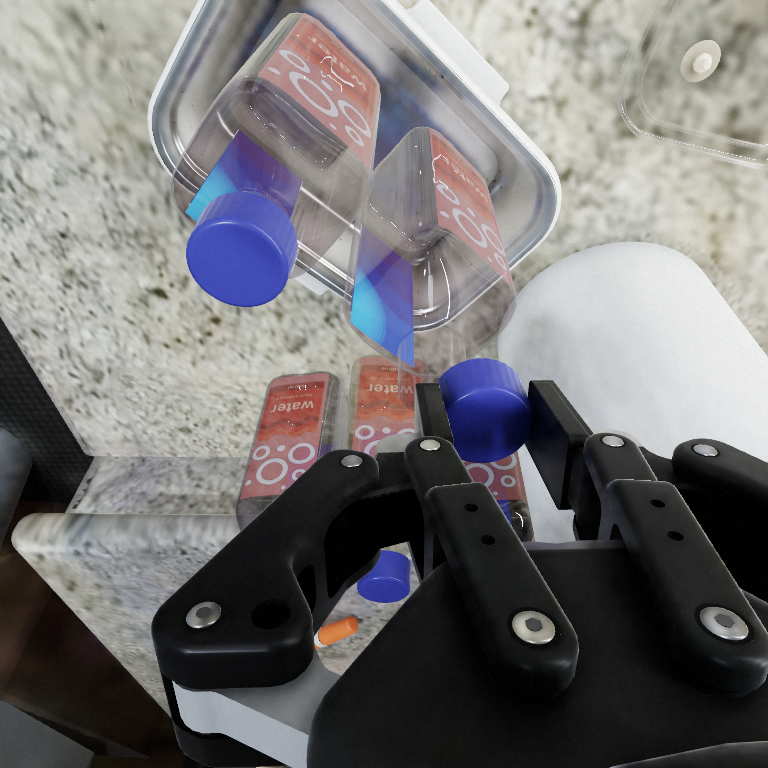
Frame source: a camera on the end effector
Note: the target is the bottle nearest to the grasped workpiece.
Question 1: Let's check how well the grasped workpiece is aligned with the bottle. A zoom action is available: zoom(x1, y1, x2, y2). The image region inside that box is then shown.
zoom(320, 250, 560, 490)
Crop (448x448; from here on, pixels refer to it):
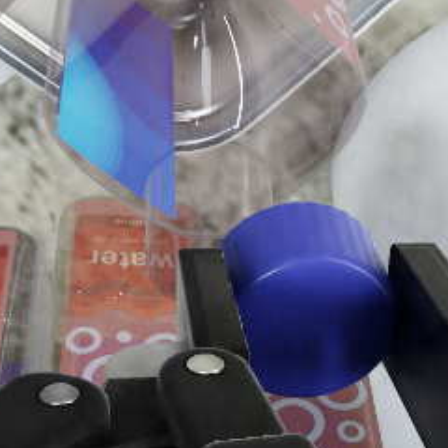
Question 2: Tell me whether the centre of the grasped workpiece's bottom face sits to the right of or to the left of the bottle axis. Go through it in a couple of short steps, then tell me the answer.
Leading end at [293, 276], bottle at [211, 261]
Gap along the axis ≈ 10.3 mm
Pushed straight on, it lands at [288, 238]
Its miss has a component of 78.3 px right
Scale that way ≈ 5.34 px/mm
Offset = 78.3 / 5.34 = 14.7 mm
Answer: Right
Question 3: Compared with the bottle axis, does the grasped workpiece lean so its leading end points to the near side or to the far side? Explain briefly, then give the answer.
Leading end at [293, 276]
10 mm back along its center line: [302, 309]
If it were straight, that would be at [299, 317]
The difference has a component of 6.9 px to the near side
At about 4.0 px/mm, that's 6.9 / 4.0 = 1.7 mm
Its tail end leans asin(1.7 / 10) = 10° that way, so its leading end points to the far side
Answer: Far side
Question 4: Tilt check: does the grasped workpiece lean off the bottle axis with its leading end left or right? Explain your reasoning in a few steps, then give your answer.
Leading end at [293, 276]
10 mm back along its center line: [302, 309]
If it were straight, that would be at [299, 317]
The difference has a component of 4.0 px right
At about 5.91 px/mm, that's 4.0 / 5.91 = 0.7 mm
Its tail end leans asin(0.7 / 10) = 4° that way, so its leading end points left
Answer: Left
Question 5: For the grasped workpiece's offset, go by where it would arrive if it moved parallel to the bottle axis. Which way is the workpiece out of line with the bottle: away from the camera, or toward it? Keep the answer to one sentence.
It is out of line toward the camera.
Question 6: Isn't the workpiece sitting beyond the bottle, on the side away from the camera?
No
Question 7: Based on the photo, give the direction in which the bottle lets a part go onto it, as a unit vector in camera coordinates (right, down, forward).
[0.03, -0.68, 0.73]
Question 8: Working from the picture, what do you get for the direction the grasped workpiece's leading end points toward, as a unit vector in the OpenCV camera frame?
[-0.01, -0.54, 0.84]
